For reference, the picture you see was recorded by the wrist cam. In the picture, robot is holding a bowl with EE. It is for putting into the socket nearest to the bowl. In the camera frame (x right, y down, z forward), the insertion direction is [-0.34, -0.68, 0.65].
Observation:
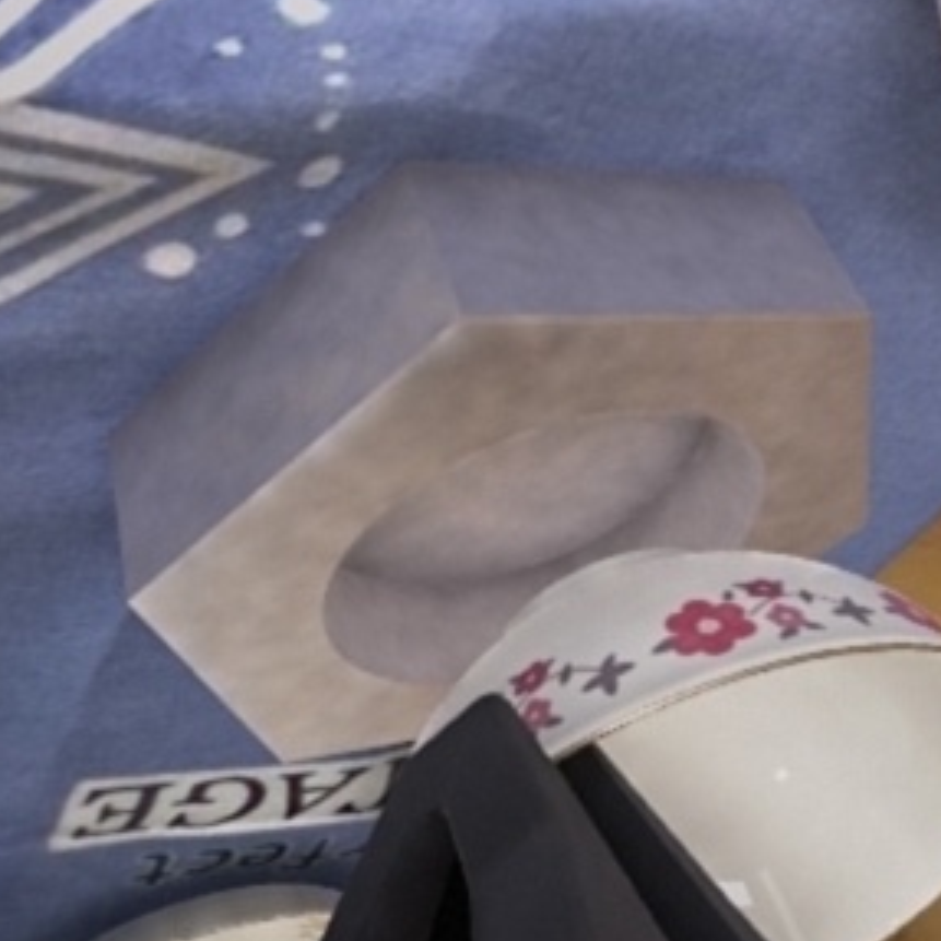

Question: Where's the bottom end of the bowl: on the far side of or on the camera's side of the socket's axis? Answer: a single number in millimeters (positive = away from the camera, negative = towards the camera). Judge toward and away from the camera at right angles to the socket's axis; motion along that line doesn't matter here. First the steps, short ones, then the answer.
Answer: Leading end at (616, 638), socket at (554, 559)
Gap along the axis ≈ 33.4 mm
Pushed straight in, it lands at (546, 456)
Its miss has a component of 97.9 px towards the camera
Scale that way ≈ 3.01 px/mm
Offset = 97.9 / 3.01 = 32.5 mm
Answer: -32.5

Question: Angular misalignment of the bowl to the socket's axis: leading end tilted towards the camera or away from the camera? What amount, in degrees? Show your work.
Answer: Leading end at (616, 638)
30 mm back along its center line: (694, 829)
If it were straight, that would be at (695, 842)
The difference has a component of 10.2 px towards the camera
At about 2.39 px/mm, that's 10.2 / 2.39 = 4.3 mm
Its tail end leans asin(4.3 / 30) = 8° that way, so its leading end points away from the camera
Answer: 8° away
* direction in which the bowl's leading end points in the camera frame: [-0.33, -0.58, 0.74]
